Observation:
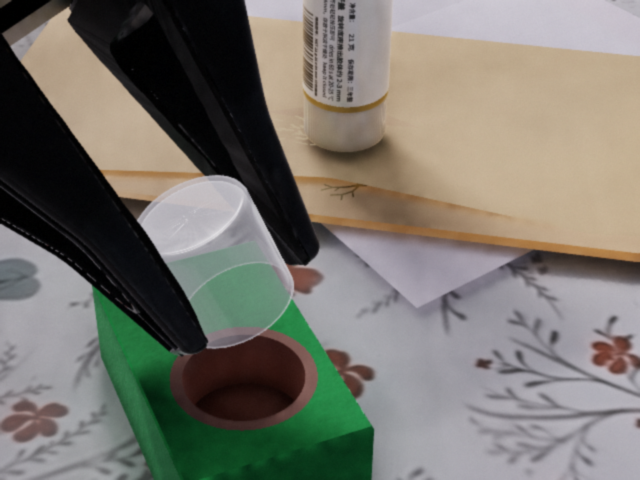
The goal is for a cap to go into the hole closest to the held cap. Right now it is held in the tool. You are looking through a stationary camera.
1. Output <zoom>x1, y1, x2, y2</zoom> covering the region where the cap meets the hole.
<zoom>80, 100, 460, 480</zoom>
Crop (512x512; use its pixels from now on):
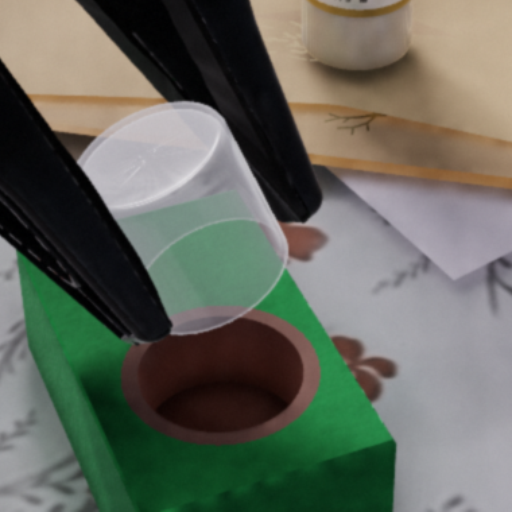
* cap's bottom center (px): (210, 274)
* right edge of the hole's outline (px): (303, 368)
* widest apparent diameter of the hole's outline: 166 px
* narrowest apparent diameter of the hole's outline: 115 px
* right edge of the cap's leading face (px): (288, 248)
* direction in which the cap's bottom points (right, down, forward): [0.34, 0.73, 0.59]
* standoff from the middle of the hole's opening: 19.3 mm
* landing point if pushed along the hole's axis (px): (214, 364)
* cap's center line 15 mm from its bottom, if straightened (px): (207, 199)

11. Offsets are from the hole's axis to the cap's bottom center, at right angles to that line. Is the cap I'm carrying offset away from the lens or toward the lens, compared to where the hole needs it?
It's offset away from the lens.

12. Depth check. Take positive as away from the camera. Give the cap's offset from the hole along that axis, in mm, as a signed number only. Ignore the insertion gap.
+2.0
